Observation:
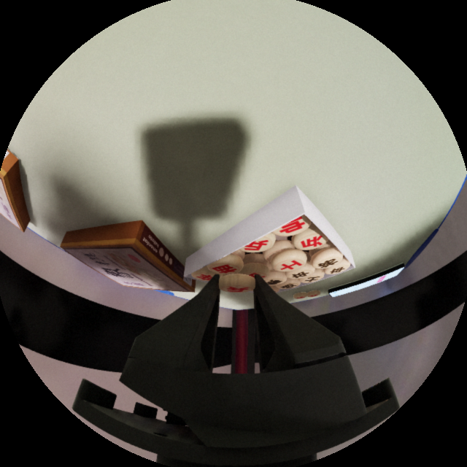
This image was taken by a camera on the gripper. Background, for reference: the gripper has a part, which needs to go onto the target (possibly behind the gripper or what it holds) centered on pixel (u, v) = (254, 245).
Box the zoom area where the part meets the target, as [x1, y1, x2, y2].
[180, 200, 300, 320]
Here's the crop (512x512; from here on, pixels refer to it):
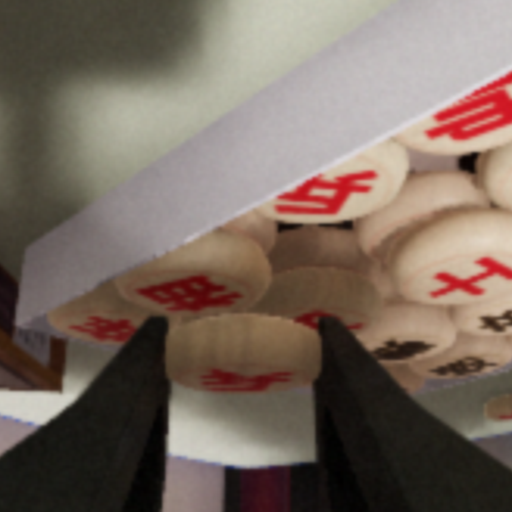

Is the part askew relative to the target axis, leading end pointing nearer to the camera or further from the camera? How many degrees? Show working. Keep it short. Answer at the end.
If it were straight, the part would be seen about 72° from end-on
It's seen about 74° from end-on
Its back end leans 74 - 72 = 2° further from the camera, so its leading end points nearer to the camera
=> Nearer, 2°

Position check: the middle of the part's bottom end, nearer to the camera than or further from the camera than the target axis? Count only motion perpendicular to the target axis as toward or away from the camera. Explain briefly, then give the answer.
Leading end at (242, 333), target at (319, 191)
Gap along the axis ≈ 14.9 mm
Pushed straight on, it lands at (243, 252)
Its miss has a component of 57.8 px further from the camera
Scale that way ≈ 2.79 px/mm
Offset = 57.8 / 2.79 = 20.7 mm
=> Further

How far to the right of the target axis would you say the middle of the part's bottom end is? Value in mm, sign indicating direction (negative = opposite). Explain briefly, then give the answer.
Leading end at (242, 333), target at (319, 191)
Gap along the axis ≈ 14.9 mm
Pushed straight on, it lands at (243, 252)
Its miss has a component of 77.9 px to the left
Scale that way ≈ 6.28 px/mm
Offset = 77.9 / 6.28 = 12.4 mm
=> -12.4
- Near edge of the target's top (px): (323, 145)
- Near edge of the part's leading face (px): (238, 310)
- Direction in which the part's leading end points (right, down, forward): [0.01, -0.85, 0.53]
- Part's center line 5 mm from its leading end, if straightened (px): (242, 362)
